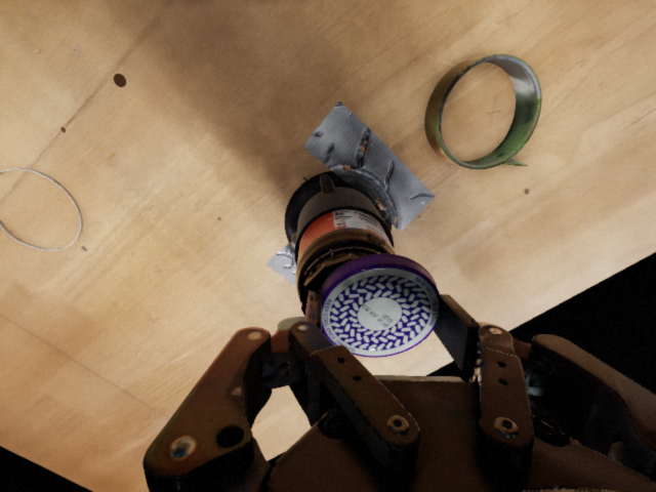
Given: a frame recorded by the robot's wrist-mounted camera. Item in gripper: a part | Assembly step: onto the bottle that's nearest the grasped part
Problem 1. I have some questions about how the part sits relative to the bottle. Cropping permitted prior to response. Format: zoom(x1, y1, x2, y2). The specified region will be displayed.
zoom(240, 140, 530, 430)
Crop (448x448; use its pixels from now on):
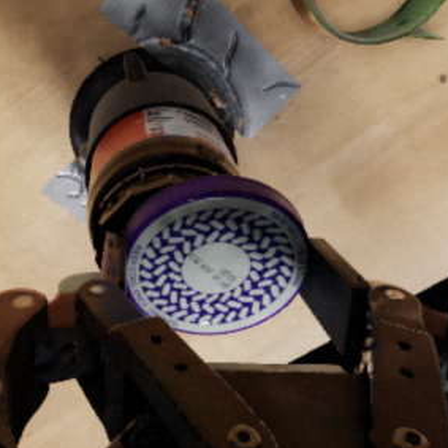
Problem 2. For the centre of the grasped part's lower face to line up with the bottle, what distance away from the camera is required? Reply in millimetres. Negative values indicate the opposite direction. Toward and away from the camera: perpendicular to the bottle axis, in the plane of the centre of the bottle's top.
+0.8
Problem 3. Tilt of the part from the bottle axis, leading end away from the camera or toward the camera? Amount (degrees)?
toward, 4.7°
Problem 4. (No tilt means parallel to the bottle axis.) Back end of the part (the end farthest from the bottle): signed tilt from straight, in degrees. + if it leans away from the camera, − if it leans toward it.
4.7°
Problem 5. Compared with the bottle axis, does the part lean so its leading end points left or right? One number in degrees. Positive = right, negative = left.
+1.5
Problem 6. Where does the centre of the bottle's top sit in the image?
x=175, y=254
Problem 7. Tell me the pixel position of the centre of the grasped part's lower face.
x=212, y=252
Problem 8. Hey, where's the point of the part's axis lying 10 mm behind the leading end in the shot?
x=216, y=272
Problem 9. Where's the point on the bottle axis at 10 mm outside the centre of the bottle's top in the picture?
x=177, y=271
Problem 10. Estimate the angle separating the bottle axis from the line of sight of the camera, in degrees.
36.1°
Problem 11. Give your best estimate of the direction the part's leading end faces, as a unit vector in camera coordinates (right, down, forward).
[-0.01, -0.49, 0.87]
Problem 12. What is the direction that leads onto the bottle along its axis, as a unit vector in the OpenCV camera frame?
[-0.02, -0.41, 0.91]
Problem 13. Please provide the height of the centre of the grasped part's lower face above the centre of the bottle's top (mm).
4.7 mm
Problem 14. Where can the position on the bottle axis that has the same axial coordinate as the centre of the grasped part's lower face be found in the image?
x=176, y=262
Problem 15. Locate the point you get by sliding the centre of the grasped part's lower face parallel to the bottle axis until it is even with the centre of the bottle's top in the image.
x=209, y=245
